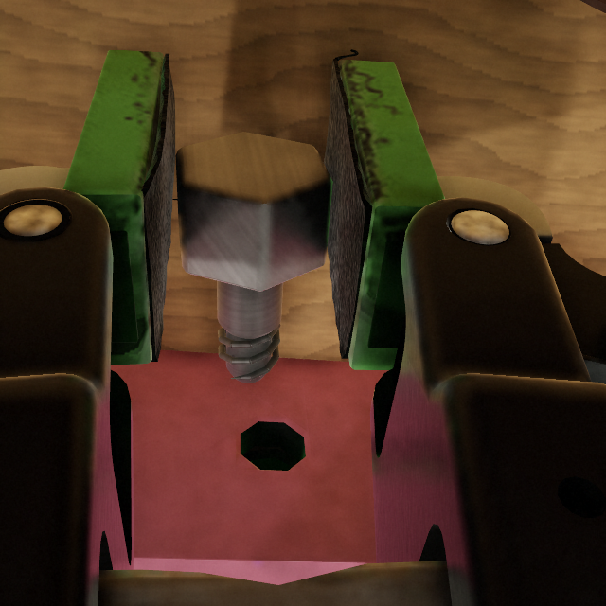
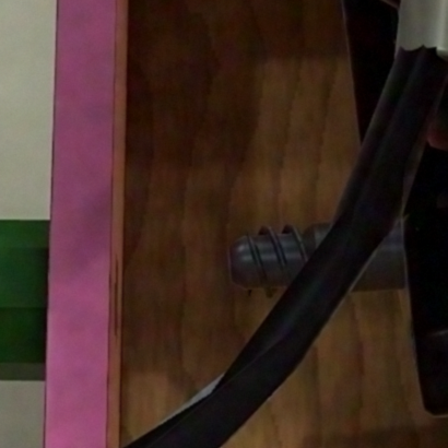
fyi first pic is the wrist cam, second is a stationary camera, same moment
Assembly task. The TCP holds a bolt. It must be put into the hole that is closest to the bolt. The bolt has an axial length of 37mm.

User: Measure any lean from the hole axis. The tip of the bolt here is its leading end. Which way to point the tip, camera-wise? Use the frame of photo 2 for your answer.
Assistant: Away from the camera.

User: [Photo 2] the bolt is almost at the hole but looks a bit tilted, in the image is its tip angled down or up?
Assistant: its tip is angled down.

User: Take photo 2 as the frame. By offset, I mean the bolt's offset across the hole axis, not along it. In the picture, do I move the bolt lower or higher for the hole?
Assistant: Move it lower in the picture.

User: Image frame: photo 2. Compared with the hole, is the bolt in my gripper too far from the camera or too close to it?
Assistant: It's too far from the camera.

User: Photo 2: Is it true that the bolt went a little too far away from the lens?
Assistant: Yes
